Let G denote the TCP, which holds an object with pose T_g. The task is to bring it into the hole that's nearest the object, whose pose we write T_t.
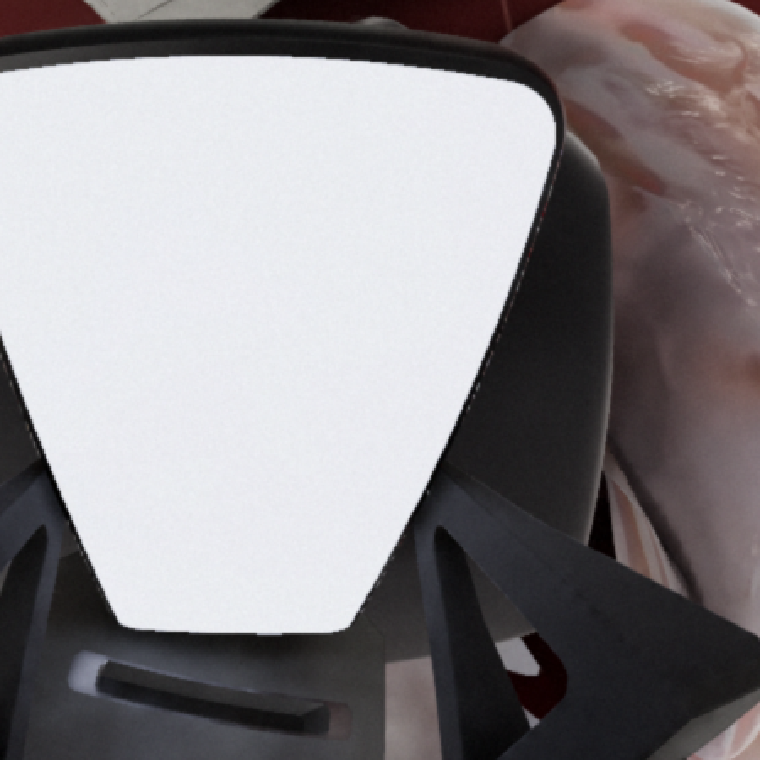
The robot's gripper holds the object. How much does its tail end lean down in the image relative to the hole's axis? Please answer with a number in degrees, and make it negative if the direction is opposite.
1

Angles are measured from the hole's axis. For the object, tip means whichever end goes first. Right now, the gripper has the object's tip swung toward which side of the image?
Right

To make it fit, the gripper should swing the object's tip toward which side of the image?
Left

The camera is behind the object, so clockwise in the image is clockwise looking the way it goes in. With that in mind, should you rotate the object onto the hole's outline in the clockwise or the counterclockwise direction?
Rotate it in the clockwise direction.

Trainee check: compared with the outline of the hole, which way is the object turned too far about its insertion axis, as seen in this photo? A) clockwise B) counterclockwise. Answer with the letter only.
B

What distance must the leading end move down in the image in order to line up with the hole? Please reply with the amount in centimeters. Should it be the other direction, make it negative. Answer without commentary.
2.5
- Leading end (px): (233, 623)
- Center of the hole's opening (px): (218, 703)
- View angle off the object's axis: 19°
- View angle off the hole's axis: 21°
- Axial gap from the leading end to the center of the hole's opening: 1.0 cm
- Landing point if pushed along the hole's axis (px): (224, 633)
